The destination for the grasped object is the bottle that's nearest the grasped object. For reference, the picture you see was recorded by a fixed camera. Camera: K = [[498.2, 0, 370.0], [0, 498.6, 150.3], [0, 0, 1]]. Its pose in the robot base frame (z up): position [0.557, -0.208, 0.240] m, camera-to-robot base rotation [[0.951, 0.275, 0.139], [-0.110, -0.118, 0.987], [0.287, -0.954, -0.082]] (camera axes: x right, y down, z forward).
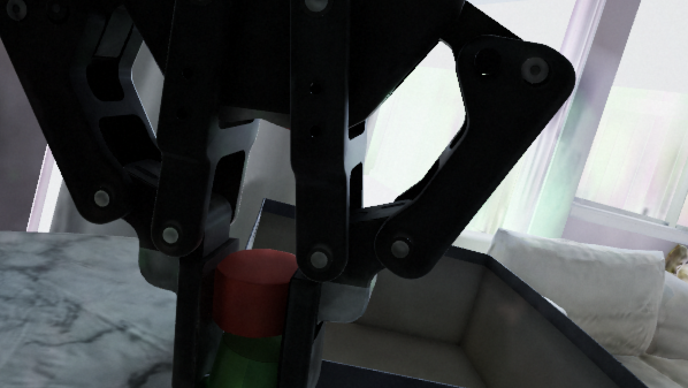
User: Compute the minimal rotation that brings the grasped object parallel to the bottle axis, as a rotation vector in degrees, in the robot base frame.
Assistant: [-4, 11, 0]
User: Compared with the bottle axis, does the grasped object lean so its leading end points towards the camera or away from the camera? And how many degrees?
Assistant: away, 4°
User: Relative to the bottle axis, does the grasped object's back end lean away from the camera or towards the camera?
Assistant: towards
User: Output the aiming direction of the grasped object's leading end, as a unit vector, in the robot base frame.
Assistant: [0.18, 0.07, -0.98]
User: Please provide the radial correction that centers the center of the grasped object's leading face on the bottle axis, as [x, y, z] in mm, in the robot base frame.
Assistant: [2.6, -4.7, 0.0]
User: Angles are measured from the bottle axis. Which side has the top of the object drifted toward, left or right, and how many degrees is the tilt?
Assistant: Left, 10°
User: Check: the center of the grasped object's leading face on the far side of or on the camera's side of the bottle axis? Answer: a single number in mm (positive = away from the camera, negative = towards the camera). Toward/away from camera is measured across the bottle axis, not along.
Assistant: 4.6
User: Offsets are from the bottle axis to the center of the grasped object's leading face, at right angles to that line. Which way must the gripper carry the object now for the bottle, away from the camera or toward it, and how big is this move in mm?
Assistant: Toward the camera, 4.6 mm.
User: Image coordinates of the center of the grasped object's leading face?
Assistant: [258, 314]
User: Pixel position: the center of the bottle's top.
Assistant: [261, 340]
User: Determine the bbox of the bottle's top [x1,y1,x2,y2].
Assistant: [222, 320, 299, 363]
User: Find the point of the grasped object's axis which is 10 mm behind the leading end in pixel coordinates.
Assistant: [261, 280]
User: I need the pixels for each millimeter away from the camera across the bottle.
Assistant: 1.9
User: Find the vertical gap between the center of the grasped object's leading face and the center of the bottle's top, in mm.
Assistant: 4.3 mm
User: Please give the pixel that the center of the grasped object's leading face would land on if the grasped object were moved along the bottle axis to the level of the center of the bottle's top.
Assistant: [254, 329]
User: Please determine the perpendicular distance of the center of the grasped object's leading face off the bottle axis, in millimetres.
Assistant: 5.4 mm
